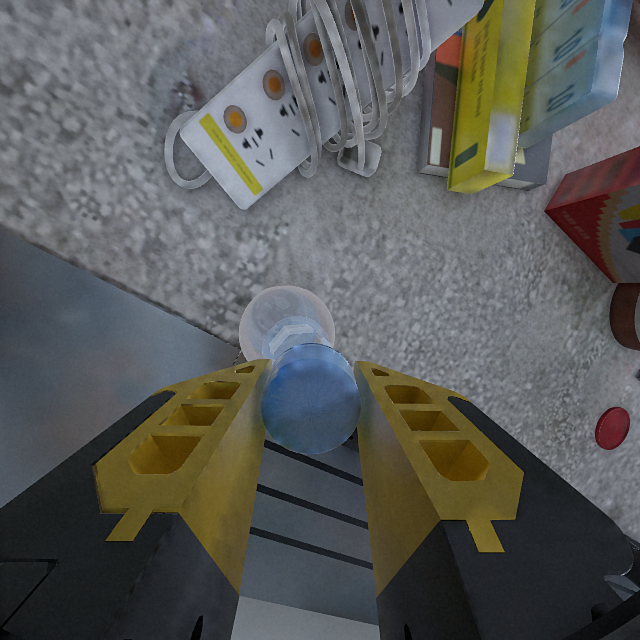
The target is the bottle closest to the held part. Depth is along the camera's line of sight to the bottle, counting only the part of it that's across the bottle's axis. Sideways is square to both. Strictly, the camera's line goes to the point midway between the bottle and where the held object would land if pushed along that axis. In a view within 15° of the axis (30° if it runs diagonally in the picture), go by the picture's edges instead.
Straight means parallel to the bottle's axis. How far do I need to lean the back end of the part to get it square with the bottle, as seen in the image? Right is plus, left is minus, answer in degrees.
12°
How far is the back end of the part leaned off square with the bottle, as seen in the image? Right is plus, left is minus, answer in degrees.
-12°
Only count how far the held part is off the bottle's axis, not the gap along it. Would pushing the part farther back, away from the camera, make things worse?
Yes
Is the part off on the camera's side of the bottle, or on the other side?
the other side
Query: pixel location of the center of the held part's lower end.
[311, 384]
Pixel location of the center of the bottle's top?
[303, 360]
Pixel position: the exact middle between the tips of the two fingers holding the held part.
[311, 369]
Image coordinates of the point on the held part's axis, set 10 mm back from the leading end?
[311, 396]
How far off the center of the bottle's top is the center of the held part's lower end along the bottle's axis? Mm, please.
7.6 mm
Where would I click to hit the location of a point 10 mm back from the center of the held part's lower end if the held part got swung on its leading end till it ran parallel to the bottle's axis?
[317, 395]
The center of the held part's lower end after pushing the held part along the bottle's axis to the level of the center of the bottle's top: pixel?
[307, 377]
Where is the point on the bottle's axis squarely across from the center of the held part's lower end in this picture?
[306, 366]
